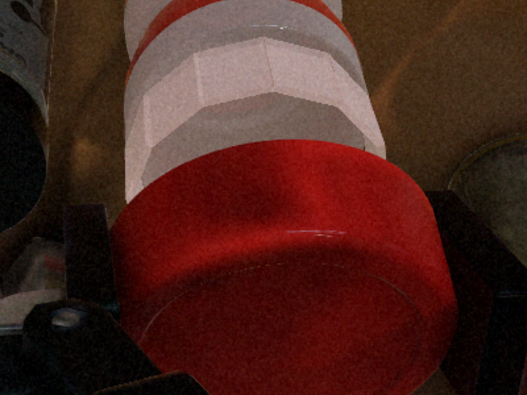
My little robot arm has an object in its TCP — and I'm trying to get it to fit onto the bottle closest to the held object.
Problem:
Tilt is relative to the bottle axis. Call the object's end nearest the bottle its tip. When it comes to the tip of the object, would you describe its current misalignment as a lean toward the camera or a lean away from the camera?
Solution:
Toward
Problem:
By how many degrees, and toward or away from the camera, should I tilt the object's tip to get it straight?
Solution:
7 degrees, away from the camera.
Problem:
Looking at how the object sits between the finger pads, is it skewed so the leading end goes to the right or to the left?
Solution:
Right
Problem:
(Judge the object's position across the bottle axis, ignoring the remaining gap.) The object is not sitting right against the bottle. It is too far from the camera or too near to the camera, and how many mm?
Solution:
Too near to the camera, by 3.9 mm.
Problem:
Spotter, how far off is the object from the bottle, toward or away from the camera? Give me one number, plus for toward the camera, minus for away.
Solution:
+3.9 mm
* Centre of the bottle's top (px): (256, 198)
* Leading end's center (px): (265, 260)
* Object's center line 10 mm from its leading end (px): (272, 307)
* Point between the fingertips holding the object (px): (252, 240)
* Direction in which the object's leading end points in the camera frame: [0.01, -0.79, 0.62]
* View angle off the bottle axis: 39 degrees
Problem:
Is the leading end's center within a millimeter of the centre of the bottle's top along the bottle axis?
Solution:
No
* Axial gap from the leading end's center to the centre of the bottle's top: 2.12 cm
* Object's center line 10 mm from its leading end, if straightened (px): (272, 302)
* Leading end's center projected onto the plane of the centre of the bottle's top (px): (252, 182)
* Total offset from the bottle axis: 0.39 cm
